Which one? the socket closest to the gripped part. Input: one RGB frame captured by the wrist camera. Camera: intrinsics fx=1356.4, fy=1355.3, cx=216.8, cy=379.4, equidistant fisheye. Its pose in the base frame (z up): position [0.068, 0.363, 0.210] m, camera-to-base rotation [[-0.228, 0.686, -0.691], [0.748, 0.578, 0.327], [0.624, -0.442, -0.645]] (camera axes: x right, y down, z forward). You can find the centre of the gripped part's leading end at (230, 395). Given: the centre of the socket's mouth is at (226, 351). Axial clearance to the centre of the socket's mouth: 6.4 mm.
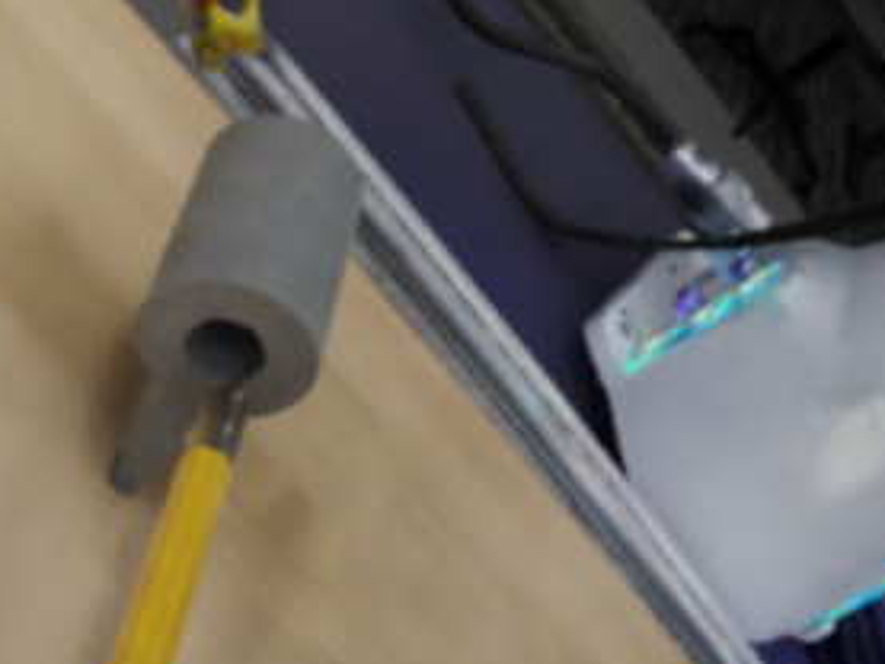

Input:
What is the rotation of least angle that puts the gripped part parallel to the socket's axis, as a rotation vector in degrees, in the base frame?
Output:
[0, 1, 1]
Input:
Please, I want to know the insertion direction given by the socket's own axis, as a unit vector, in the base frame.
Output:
[-1.00, 0.00, 0.00]
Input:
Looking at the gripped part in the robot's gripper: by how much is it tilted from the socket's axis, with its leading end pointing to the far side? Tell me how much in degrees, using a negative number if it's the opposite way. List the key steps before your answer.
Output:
If it were straight, the gripped part would be seen about 47° from end-on
It's seen about 46° from end-on
Its tail end leans 47 - 46 = 1° to the near side, so its leading end points to the far side
Answer: 1
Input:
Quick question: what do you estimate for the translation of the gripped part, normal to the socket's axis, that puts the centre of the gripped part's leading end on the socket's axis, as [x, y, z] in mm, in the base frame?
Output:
[0.0, -3.5, 0.8]
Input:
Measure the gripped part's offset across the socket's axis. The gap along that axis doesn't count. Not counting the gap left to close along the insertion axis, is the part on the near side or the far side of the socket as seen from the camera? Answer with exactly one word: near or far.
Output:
far
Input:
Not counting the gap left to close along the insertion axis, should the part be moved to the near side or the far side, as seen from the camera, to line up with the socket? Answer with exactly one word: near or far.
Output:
near
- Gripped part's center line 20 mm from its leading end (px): (198, 490)
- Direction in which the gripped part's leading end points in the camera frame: [0.23, -0.67, 0.71]
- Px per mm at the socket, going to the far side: 4.6
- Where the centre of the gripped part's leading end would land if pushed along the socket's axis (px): (239, 366)
